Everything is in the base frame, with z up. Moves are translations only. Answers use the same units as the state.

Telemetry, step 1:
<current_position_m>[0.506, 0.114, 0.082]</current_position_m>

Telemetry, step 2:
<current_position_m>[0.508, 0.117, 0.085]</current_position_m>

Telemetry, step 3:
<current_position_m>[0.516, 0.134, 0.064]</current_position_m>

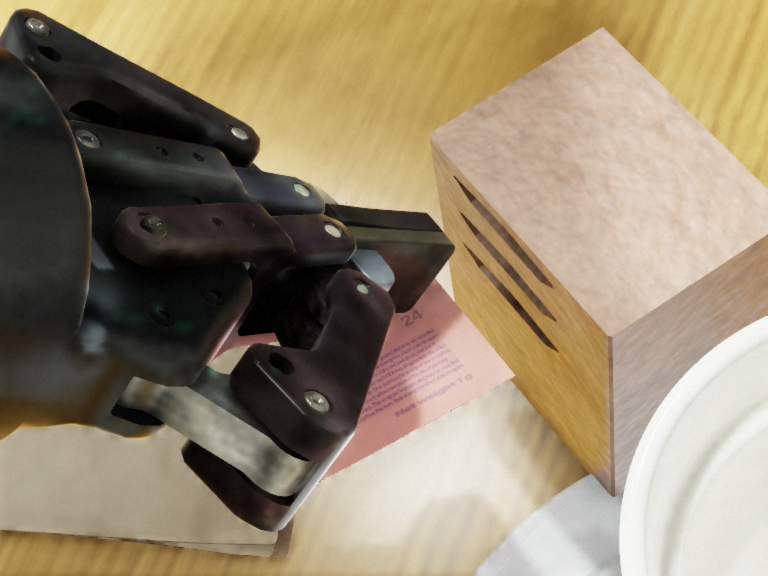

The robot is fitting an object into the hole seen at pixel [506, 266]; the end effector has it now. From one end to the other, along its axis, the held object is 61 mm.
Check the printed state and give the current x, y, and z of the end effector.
[0.516, 0.134, 0.064]
